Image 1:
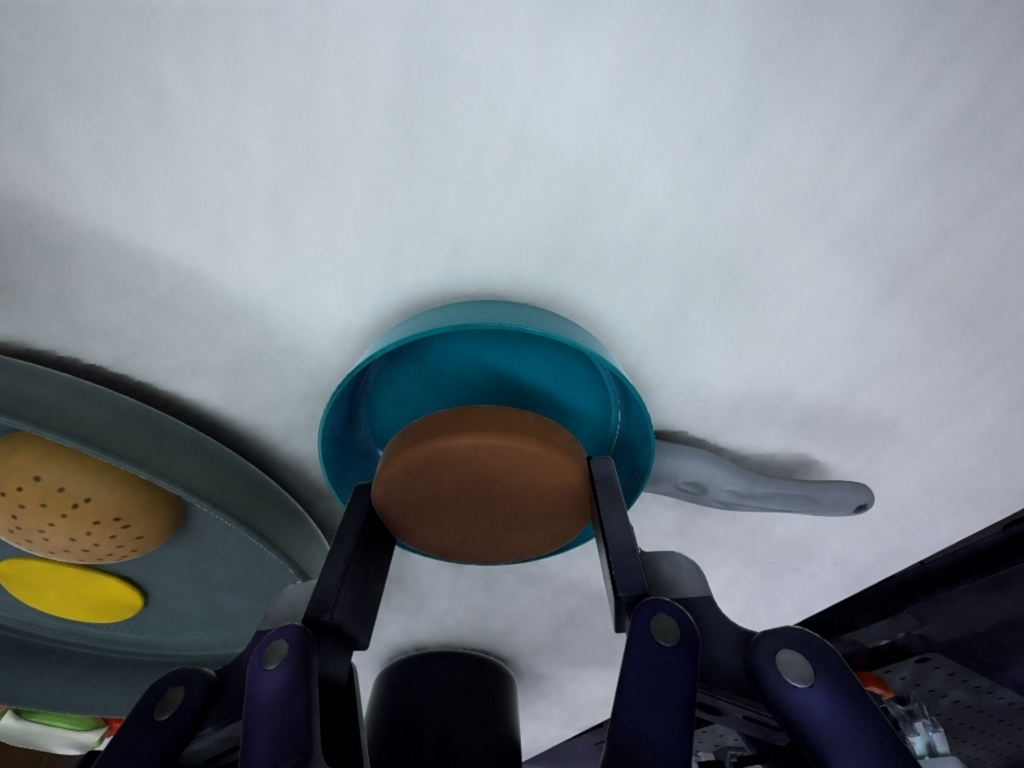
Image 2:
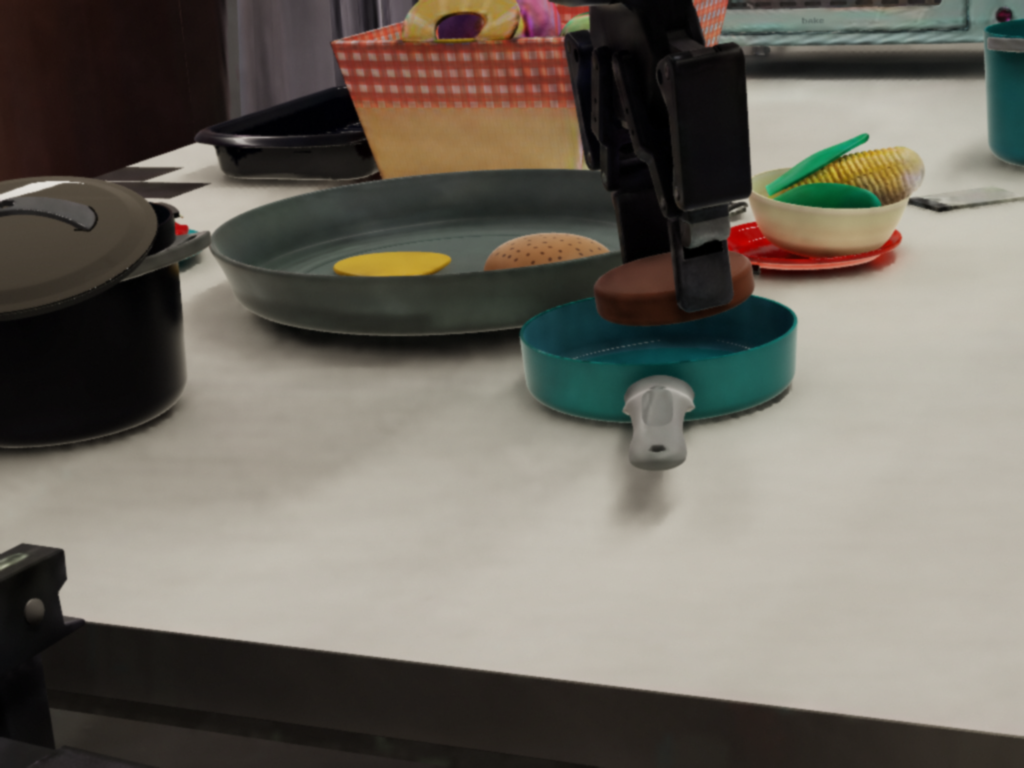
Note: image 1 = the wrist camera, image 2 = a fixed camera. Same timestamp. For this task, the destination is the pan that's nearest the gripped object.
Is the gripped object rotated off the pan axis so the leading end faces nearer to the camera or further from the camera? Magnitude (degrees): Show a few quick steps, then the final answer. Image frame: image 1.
Leading end at (486, 476)
10 mm back along its center line: (485, 505)
If it were straight, that would be at (485, 502)
The difference has a component of 2.3 px further from the camera
At about 2.22 px/mm, that's 2.3 / 2.22 = 1.0 mm
Its back end leans asin(1.0 / 10) = 6° that way, so its leading end points nearer to the camera
Answer: nearer, 6 degrees

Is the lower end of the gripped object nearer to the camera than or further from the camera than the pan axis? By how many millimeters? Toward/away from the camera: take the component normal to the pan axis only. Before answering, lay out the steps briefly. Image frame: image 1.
Image 1: leading end at (486, 476), pan at (489, 474)
Image 2: leading end at (676, 302), pan at (657, 324)
Let g be the gap along the axis, d the offset away from image 1's camera, and s the offset to the right in image 1
s ≈ -1.0 mm
In image 1 it looks 0.8 mm out along the axis: 0.74 g + 0.68 d = 0.8
In image 2 it looks 7.9 mm across the axis (right is positive): -1.0 d + 0.1 s = 7.9
Solving: g = 8.4 mm, d = -8.0 mm
Answer: nearer, 8.0 mm

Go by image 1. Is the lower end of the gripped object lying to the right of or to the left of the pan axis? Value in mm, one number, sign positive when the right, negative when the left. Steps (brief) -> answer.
Leading end at (486, 476), pan at (489, 474)
Gap along the axis ≈ 8.5 mm
Pushed straight in, it lands at (487, 457)
Its miss has a component of 2.9 px to the left
Scale that way ≈ 2.94 px/mm
Offset = 2.9 / 2.94 = 1.0 mm
Answer: -1.0
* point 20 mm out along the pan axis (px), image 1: (487, 524)
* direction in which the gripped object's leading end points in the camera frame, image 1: [-0.03, -0.64, 0.77]
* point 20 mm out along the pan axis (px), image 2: (655, 277)
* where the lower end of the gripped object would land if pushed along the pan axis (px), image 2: (676, 322)

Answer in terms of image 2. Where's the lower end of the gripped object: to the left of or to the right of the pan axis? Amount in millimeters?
right, 7.9 mm

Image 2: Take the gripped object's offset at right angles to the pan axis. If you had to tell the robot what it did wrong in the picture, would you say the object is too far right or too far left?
I'd say it's too far right.
